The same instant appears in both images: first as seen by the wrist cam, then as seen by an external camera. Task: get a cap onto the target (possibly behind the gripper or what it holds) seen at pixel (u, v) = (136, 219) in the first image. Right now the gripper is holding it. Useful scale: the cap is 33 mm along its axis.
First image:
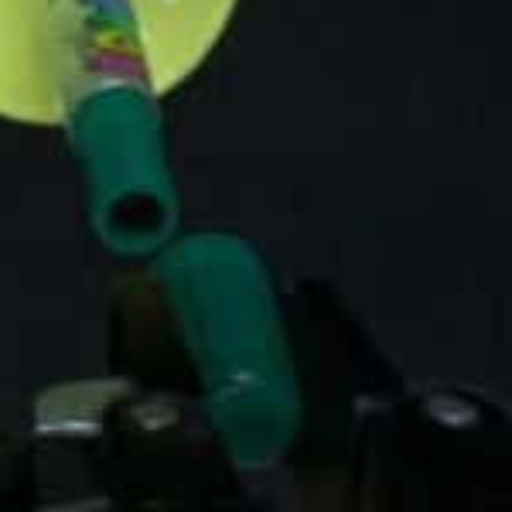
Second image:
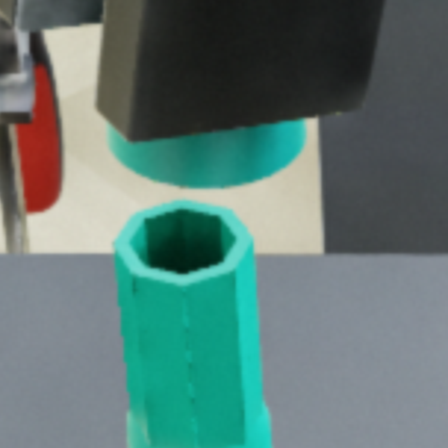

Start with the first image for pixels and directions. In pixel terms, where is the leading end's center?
[203, 286]
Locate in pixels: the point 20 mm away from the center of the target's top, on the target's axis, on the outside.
[153, 294]
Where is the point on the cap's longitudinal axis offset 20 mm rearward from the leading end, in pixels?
[226, 366]
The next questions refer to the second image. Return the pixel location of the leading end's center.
[203, 135]
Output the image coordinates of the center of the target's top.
[182, 241]
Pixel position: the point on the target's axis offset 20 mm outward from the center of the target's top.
[167, 66]
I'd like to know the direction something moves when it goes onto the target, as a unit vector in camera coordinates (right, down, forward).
[0.17, 0.83, 0.53]
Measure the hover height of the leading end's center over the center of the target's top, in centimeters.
1.71
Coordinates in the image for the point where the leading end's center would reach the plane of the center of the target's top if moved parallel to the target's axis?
[214, 287]
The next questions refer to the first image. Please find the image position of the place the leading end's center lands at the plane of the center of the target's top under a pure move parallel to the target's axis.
[184, 223]
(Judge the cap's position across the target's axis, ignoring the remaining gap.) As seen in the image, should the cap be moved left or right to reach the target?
Left
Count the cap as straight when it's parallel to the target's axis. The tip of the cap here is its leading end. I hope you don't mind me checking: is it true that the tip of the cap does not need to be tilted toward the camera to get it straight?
No
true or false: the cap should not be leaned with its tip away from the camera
true
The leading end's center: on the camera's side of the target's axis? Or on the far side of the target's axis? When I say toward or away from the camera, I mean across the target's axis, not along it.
far side
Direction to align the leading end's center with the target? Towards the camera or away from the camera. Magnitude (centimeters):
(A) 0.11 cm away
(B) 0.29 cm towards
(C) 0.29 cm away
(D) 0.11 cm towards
B
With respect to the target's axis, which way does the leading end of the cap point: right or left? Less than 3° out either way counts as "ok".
ok
